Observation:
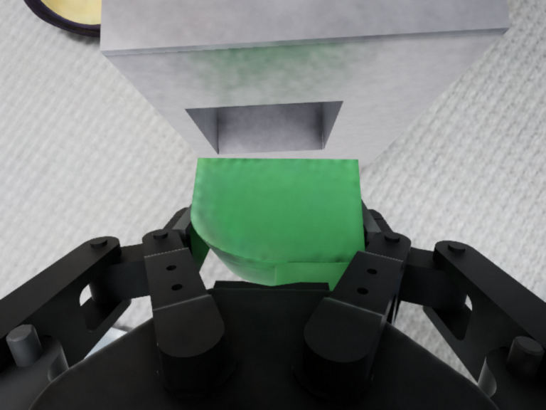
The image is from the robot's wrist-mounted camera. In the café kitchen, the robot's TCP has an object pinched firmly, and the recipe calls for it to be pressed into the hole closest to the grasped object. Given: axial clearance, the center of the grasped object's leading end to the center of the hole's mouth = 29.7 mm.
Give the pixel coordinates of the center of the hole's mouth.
[267, 133]
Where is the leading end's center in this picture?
[278, 191]
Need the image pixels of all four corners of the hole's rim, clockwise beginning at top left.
[184, 108], [343, 100], [323, 149], [217, 154]
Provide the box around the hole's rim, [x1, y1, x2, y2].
[184, 100, 343, 154]
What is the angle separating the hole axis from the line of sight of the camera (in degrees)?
70°
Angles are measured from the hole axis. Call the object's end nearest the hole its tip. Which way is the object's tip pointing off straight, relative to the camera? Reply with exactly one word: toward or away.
away
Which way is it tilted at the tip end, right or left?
right
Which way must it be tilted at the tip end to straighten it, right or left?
left
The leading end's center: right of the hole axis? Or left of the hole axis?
Right
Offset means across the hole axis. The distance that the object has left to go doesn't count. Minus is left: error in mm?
4.3 mm
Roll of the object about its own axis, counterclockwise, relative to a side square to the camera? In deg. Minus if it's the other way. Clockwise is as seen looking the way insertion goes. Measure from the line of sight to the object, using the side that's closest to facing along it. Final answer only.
2
